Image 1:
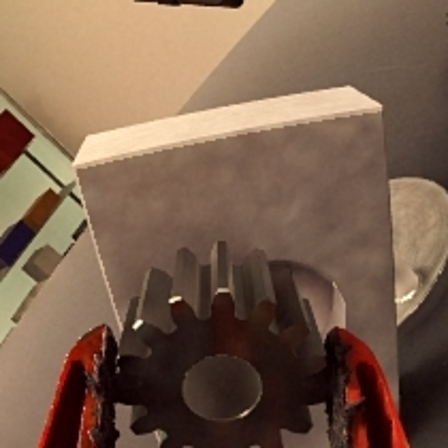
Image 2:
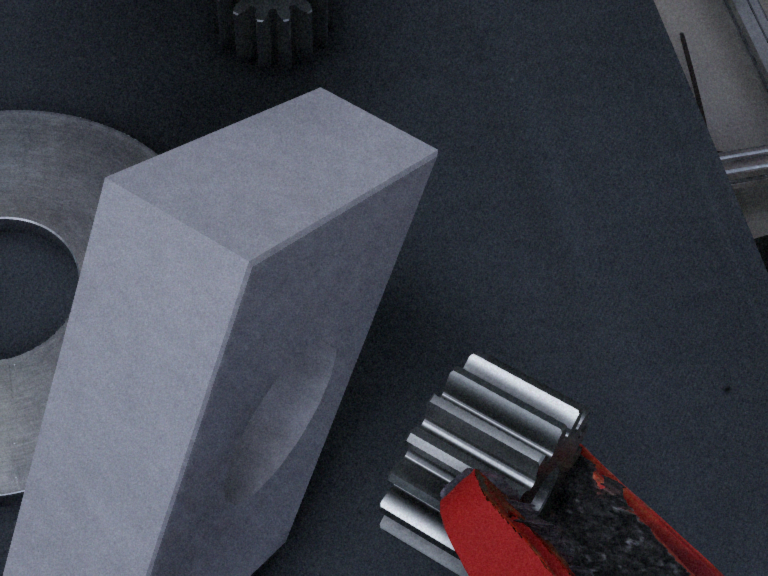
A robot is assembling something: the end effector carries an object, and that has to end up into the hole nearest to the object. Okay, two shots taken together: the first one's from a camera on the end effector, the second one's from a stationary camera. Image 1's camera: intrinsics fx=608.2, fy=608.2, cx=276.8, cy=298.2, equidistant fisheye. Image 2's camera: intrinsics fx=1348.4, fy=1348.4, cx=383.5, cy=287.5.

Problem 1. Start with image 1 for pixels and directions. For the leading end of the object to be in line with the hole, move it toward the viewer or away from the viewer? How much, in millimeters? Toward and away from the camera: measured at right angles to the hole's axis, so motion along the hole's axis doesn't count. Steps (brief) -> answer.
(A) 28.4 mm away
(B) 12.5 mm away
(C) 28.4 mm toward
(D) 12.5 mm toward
Image 1: leading end at (219, 327), hole at (274, 326)
Image 2: leading end at (434, 441), hole at (282, 420)
Let g be the gap along the axis, d the offset away from image 1's camera, and s the offset to the right in image 1
s ≈ -14.1 mm
In image 1 it looks -3.6 mm out along the axis: 0.55 g + 0.84 d + 0.06 s = -3.6
In image 2 it looks 29.1 mm out along the axis: 0.96 g + 0.17 d + 0.21 s = 29.1
Solving: g = 38.4 mm, d = -28.4 mm
Final answer: A

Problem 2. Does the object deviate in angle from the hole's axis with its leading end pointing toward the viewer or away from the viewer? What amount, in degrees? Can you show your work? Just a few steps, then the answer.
If it were straight, the object would be seen about 32° from end-on
It's seen about 29° from end-on
Its rear end leans 32 - 29 = 3° toward the viewer, so its leading end points away from the viewer
Final answer: away, 3°

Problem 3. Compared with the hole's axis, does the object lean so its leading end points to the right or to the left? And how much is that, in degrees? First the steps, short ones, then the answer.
Leading end at (219, 327)
20 mm back along its center line: (221, 375)
If it were straight, that would be at (228, 379)
The difference has a component of 5.4 px to the left
At about 4.97 px/mm, that's 5.4 / 4.97 = 1.1 mm
Its rear end leans asin(1.1 / 20) = 3° that way, so its leading end points to the right
Final answer: right, 3°

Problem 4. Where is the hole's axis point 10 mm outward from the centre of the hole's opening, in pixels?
(280, 344)

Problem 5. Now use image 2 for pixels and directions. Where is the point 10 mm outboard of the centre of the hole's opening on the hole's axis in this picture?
(317, 442)

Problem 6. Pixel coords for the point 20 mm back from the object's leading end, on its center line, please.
(518, 489)

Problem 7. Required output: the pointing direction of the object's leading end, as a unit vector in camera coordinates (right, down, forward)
[-0.83, -0.44, 0.33]

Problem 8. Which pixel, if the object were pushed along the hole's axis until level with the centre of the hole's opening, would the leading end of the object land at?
(282, 350)

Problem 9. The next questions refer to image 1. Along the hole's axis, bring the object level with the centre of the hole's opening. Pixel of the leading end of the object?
(208, 256)
